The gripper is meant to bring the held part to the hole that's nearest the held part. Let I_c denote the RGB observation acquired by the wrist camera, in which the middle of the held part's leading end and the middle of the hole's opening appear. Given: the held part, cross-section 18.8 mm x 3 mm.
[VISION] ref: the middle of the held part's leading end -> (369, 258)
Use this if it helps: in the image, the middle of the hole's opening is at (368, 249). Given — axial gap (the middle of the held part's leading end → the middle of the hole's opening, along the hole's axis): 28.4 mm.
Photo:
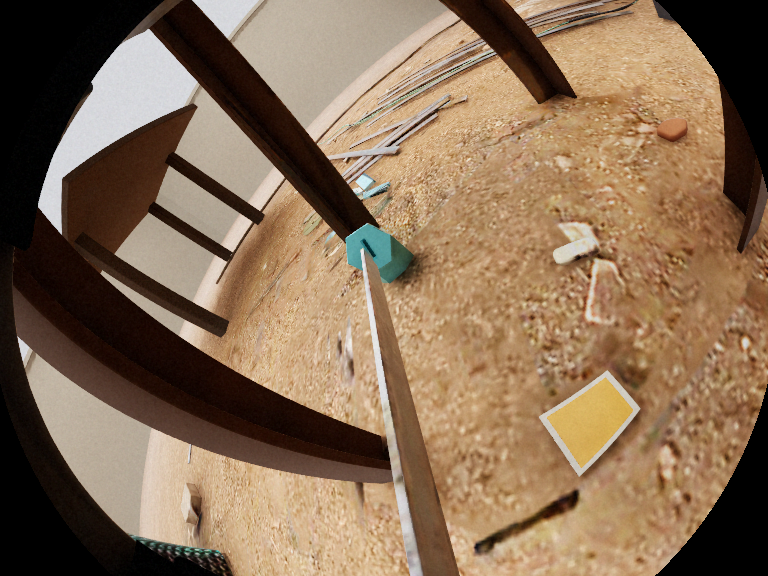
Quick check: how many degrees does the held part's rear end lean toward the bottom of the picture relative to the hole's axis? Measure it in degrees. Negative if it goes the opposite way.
10
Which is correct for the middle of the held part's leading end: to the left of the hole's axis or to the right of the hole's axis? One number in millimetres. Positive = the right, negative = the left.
1.0
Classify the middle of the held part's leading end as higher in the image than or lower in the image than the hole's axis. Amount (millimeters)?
lower, 2.7 mm
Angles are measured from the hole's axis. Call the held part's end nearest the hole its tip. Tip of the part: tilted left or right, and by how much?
Left by 5°
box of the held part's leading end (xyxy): [360, 247, 377, 268]
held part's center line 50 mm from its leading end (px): (375, 287)
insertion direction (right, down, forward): [-0.03, -0.27, 0.96]
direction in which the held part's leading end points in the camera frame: [-0.12, -0.44, 0.89]
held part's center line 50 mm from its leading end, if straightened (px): (366, 273)
